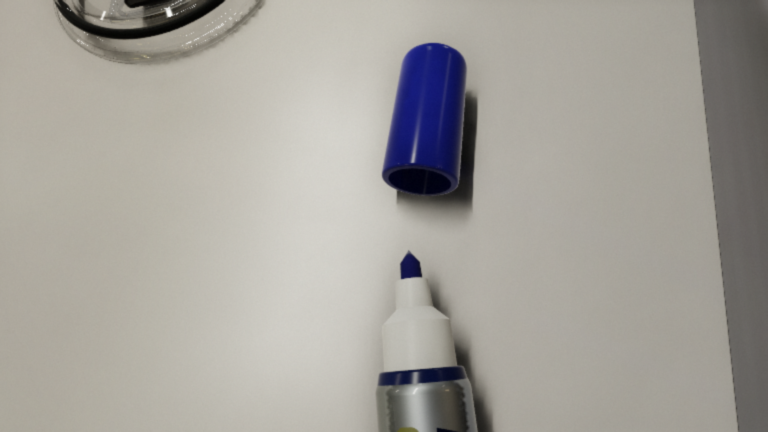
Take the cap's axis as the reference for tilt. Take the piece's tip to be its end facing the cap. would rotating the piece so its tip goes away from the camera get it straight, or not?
no
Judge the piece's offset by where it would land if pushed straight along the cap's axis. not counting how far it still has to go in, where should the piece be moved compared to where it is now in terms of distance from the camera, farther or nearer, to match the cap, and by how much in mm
farther, 4 mm
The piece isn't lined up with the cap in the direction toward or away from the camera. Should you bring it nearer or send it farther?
Farther
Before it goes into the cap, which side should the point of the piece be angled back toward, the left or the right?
It should be angled back toward the right.
